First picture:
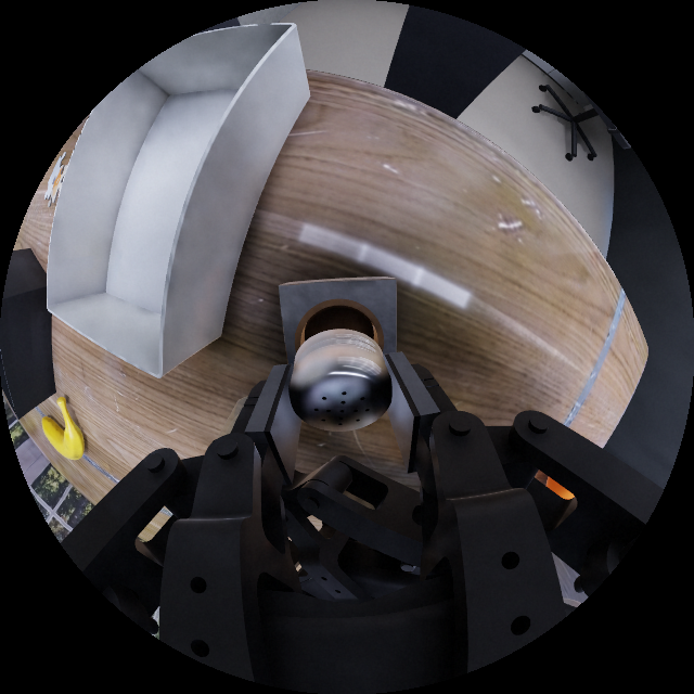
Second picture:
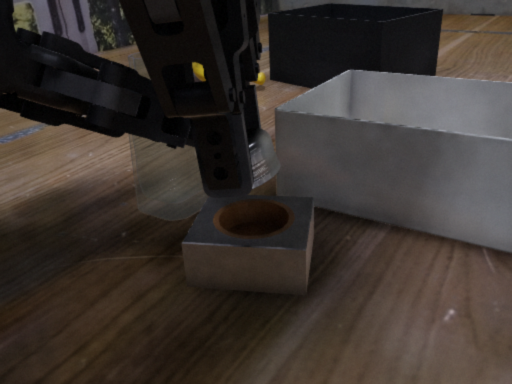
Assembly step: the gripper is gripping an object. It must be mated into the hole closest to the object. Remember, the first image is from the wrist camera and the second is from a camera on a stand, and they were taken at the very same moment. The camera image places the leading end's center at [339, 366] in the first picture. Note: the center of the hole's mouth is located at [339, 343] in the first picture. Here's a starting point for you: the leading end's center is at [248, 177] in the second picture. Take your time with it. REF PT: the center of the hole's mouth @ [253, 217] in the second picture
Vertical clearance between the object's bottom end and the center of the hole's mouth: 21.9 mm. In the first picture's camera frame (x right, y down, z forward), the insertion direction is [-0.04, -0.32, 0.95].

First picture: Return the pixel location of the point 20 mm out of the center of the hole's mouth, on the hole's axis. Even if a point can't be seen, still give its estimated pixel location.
[339, 360]

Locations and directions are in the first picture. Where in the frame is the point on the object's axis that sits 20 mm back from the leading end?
[342, 409]

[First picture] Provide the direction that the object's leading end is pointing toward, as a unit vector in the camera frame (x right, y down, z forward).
[-0.07, -0.62, 0.79]

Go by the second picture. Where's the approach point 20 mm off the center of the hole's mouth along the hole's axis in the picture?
[251, 181]

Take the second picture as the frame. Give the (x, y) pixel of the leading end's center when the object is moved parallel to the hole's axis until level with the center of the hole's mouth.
[250, 216]

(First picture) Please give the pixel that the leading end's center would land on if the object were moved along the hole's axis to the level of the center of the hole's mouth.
[339, 347]

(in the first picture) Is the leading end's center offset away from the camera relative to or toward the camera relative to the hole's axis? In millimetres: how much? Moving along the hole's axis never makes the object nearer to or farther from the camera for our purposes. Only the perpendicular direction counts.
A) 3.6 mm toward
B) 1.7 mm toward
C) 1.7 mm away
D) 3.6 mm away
C

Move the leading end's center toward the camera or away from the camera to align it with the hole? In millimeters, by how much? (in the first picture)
toward, 1.7 mm

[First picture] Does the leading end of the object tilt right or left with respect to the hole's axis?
left

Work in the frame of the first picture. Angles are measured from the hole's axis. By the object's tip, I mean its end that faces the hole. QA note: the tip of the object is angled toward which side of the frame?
Left

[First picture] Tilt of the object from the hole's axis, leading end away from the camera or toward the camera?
toward

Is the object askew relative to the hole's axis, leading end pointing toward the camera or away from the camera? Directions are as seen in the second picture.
toward

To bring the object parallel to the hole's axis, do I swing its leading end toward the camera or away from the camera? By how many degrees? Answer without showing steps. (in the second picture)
away, 3°

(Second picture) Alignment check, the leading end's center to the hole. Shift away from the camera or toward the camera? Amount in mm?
toward, 0.6 mm
